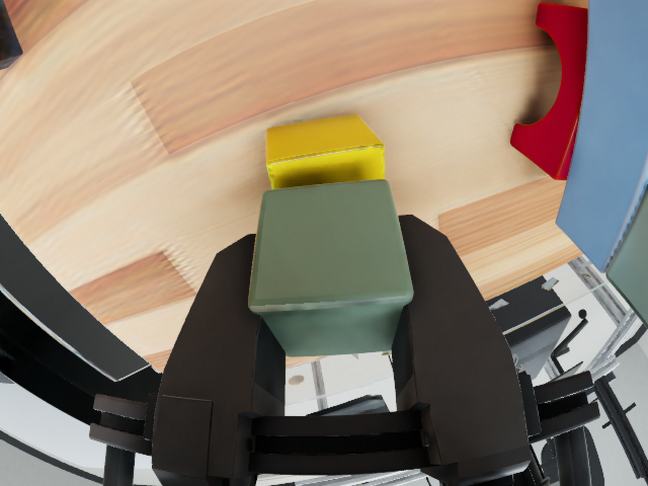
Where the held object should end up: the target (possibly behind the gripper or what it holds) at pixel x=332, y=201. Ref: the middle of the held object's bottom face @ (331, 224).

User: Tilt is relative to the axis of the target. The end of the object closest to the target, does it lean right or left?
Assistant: It leans right.
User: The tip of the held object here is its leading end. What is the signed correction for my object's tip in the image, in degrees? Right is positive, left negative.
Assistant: -11°
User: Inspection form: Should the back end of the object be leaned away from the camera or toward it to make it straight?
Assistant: The back end should be leaned 12° toward the camera.
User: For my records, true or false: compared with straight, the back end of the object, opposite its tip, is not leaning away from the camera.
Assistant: False
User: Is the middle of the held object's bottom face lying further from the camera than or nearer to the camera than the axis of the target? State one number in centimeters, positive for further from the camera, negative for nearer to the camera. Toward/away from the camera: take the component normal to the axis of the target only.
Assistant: 0.23
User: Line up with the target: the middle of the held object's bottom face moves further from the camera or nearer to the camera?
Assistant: Nearer
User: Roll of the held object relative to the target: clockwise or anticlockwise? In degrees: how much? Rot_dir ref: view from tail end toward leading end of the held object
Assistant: Anticlockwise, 2°
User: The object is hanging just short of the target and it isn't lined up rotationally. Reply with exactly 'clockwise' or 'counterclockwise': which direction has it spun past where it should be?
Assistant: counterclockwise
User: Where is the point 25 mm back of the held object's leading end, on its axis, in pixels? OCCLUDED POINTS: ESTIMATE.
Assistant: (334, 316)
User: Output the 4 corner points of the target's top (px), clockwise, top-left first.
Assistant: (264, 161), (386, 142), (386, 235), (286, 253)
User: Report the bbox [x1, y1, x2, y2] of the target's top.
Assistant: [264, 142, 386, 253]
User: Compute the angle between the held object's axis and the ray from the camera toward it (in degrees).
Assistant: 50°
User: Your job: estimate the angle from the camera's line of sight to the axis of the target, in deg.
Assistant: 33°
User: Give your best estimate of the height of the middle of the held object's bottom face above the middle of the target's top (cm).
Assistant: 0.63 cm
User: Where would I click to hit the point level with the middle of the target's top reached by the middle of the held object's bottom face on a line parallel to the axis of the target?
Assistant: (327, 210)
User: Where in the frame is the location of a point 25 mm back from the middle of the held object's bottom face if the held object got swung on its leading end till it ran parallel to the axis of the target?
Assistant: (353, 299)
